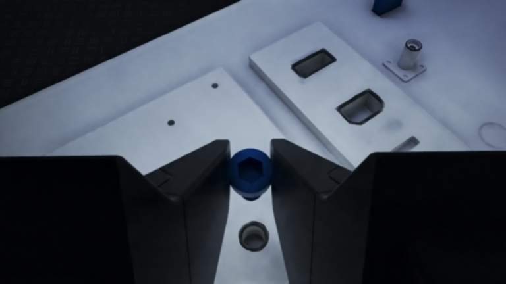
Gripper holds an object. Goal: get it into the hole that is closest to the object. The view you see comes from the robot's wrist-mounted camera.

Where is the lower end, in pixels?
(251, 188)
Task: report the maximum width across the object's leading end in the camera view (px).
24 px
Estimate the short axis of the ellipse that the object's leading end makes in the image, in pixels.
23 px
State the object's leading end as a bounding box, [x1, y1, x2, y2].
[239, 177, 263, 200]
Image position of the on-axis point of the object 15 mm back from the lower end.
(250, 179)
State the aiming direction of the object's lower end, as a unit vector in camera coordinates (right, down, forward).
[0.00, 0.30, 0.95]
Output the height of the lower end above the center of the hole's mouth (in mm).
30.2 mm
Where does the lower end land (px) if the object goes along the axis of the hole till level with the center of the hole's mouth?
(252, 221)
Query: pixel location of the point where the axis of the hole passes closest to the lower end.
(252, 205)
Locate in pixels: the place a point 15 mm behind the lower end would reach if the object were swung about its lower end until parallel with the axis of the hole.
(250, 167)
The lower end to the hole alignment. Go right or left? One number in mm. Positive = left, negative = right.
-0.2
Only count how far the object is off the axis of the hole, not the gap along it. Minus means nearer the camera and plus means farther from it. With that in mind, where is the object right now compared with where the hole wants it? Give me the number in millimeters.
+6.3 mm
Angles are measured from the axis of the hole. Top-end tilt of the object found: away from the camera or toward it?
The top end is tilted 15° toward the camera.
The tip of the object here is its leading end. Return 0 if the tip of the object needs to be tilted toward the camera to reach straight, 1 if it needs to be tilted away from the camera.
0
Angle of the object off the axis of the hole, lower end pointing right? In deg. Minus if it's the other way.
0
